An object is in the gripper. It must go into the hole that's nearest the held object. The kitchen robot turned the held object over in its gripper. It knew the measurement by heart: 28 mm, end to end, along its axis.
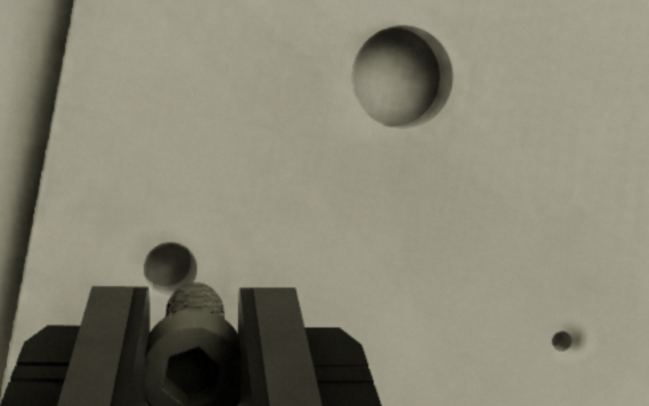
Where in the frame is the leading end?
(195, 310)

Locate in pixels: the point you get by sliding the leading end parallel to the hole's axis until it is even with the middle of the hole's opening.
(174, 271)

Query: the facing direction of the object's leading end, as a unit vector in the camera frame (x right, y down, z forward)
[0.00, -0.13, 0.99]

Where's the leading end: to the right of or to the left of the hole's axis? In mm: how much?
right, 1 mm

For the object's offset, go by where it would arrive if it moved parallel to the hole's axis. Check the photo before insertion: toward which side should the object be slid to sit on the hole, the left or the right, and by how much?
The left, 1 mm

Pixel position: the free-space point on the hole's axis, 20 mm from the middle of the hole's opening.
(181, 290)

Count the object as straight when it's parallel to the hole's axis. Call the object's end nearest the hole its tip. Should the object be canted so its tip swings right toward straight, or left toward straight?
Left

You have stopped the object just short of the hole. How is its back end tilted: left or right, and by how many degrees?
Left, 6°

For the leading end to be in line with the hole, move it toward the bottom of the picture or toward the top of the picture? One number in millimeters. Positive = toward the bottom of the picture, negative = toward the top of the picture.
0

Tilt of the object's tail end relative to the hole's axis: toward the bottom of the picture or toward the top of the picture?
down

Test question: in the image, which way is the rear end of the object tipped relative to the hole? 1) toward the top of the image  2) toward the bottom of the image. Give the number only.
2

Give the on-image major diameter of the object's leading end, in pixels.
58 px

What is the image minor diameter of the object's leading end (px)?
56 px

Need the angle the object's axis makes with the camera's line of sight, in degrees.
16°

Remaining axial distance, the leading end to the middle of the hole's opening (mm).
Hard to tell from nearly end-on: roughly 15 to 38 mm. A look from the side would help.

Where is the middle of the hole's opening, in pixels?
(170, 269)

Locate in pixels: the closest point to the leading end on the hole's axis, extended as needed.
(190, 308)

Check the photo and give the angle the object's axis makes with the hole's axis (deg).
8°
